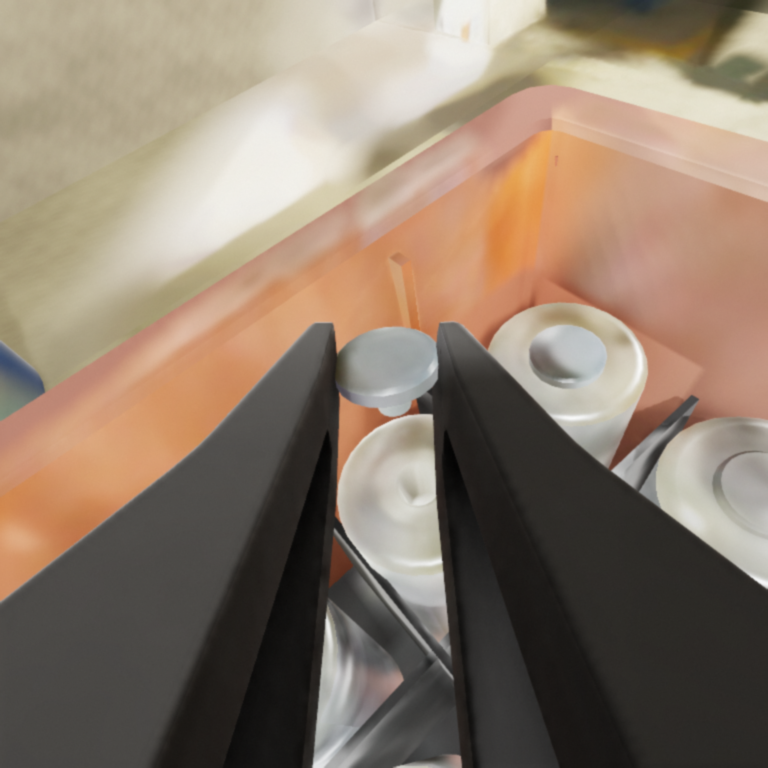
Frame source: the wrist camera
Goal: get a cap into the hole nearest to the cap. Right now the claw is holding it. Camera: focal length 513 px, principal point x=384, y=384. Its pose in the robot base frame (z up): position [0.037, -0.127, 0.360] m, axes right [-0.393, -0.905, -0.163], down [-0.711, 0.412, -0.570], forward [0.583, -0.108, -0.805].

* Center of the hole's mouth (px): x=418, y=484
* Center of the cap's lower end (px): x=394, y=404
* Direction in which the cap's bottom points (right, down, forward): [0.16, 0.75, 0.65]
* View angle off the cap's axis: 47.3 degrees
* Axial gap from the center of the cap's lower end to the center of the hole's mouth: 26 mm
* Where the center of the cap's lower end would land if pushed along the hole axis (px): x=414, y=476
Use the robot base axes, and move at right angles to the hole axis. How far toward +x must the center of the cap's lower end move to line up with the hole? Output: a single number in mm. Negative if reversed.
-2
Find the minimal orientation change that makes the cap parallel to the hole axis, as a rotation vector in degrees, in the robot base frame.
[-5, -13, 0]
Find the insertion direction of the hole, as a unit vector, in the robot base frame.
[0.00, 0.00, -1.00]
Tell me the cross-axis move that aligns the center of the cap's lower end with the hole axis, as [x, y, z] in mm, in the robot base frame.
[-1.8, 0.0, 0.0]
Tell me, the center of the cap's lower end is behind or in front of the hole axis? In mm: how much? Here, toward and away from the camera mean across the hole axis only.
Behind, 2 mm
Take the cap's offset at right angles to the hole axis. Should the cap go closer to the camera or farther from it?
Closer
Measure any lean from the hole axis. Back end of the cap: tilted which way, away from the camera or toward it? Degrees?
Away from the camera, 13.4°
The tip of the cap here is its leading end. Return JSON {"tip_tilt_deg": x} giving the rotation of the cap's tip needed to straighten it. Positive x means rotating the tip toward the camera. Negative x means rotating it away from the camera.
{"tip_tilt_deg": -13.4}
